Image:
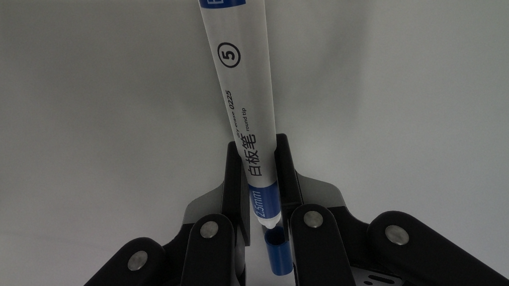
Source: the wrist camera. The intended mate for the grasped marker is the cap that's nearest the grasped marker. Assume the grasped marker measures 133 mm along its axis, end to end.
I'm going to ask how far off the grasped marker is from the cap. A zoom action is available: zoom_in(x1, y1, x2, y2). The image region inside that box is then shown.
zoom_in(200, 176, 310, 286)
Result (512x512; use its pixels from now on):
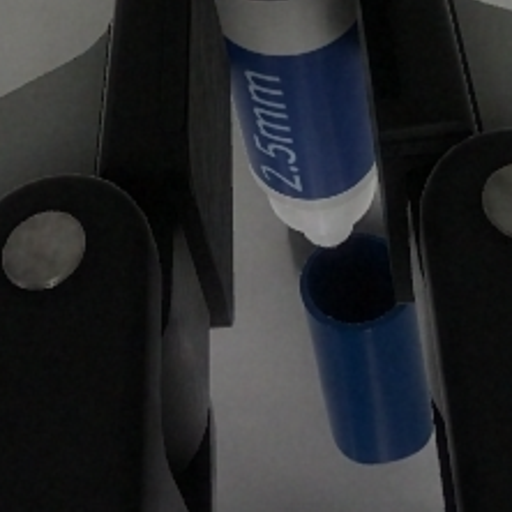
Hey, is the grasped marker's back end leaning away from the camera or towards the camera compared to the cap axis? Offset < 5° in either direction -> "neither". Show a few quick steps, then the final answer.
Leading end at (330, 241)
30 mm back along its center line: (310, 121)
If it were straight, that would be at (298, 71)
The difference has a component of 44.9 px towards the camera
At about 6.14 px/mm, that's 44.9 / 6.14 = 7.3 mm
Its back end leans asin(7.3 / 30) = 14° that way, so its leading end points away from the camera
So: towards
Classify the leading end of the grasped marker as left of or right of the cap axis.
left
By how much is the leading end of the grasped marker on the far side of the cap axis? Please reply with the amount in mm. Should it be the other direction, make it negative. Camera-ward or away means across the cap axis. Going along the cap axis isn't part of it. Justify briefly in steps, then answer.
Leading end at (330, 241), cap at (355, 278)
Gap along the axis ≈ 12.9 mm
Pushed straight in, it lands at (342, 304)
Its miss has a component of 22.7 px towards the camera
Scale that way ≈ 6.24 px/mm
Offset = 22.7 / 6.24 = 3.6 mm
So: -3.6
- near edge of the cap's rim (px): (364, 322)
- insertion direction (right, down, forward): [0.16, 0.85, 0.50]
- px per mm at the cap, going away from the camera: 6.1
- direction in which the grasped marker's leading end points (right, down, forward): [0.13, 0.71, 0.69]
